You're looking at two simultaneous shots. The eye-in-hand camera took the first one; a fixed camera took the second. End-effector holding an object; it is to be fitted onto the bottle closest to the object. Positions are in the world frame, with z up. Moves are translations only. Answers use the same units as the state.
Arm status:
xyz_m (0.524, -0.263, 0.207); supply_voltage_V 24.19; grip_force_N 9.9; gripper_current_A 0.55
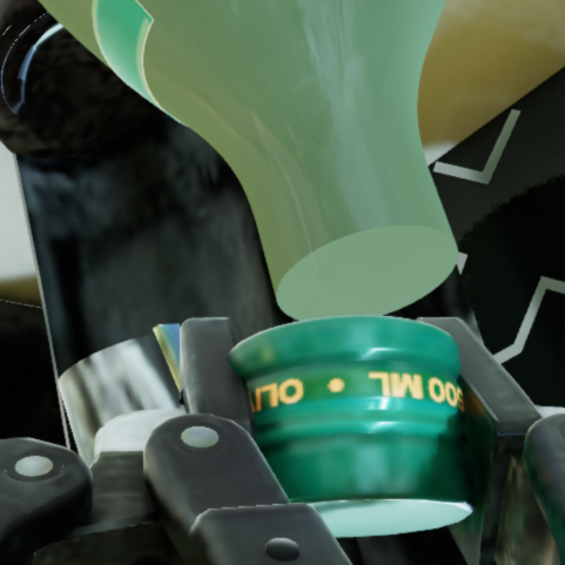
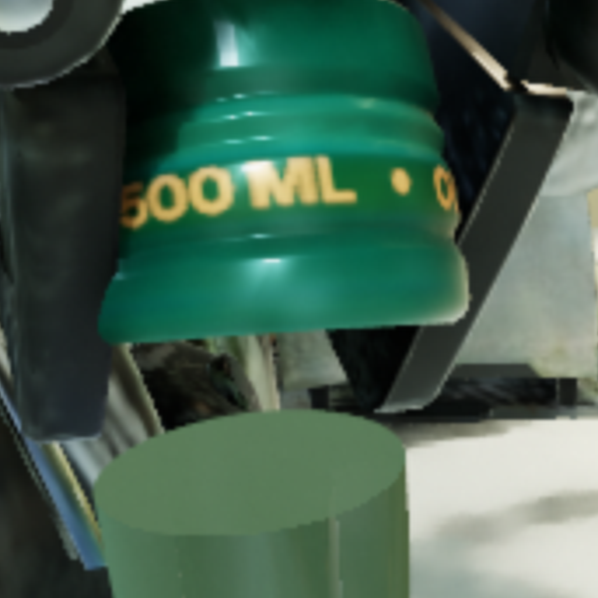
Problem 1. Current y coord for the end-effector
-0.263 m

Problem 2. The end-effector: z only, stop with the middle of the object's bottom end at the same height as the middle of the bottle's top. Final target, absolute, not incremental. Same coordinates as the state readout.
(0.524, -0.263, 0.198)

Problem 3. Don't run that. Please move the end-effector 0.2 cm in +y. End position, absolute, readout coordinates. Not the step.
(0.524, -0.261, 0.207)
